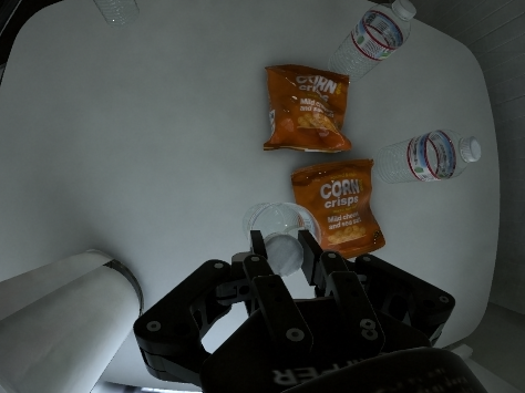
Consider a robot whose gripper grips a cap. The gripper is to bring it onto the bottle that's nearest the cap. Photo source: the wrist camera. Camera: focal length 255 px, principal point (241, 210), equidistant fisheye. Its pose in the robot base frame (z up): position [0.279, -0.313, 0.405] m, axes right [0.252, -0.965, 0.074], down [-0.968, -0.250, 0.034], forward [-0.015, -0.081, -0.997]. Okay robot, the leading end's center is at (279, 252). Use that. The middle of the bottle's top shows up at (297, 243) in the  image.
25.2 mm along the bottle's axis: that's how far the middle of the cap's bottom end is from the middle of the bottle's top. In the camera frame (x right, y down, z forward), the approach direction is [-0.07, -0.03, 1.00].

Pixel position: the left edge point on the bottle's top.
(279, 244)
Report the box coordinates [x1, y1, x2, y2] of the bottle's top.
[279, 224, 315, 261]
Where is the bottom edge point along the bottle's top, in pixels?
(296, 262)
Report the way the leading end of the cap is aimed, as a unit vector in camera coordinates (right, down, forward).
[-0.03, -0.02, 1.00]
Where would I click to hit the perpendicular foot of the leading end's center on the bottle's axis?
(307, 249)
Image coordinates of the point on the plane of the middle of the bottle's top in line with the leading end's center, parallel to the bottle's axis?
(271, 246)
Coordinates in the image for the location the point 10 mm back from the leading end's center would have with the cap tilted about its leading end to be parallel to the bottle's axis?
(282, 255)
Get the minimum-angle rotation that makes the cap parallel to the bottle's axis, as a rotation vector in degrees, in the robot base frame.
[3, 0, 0]
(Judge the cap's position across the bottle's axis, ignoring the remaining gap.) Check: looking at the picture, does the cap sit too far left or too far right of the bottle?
Too far left
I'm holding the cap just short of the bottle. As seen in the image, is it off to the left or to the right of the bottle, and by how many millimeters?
To the left, 21 mm
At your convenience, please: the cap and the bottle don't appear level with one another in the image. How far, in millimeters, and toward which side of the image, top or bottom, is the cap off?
Toward the bottom, 1 mm
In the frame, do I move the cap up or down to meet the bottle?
up
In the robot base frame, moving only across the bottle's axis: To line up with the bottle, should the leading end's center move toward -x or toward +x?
+x
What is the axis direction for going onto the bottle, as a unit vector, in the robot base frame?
[0.00, 0.00, -1.00]
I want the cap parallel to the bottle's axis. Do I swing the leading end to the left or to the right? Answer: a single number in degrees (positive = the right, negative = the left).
-2
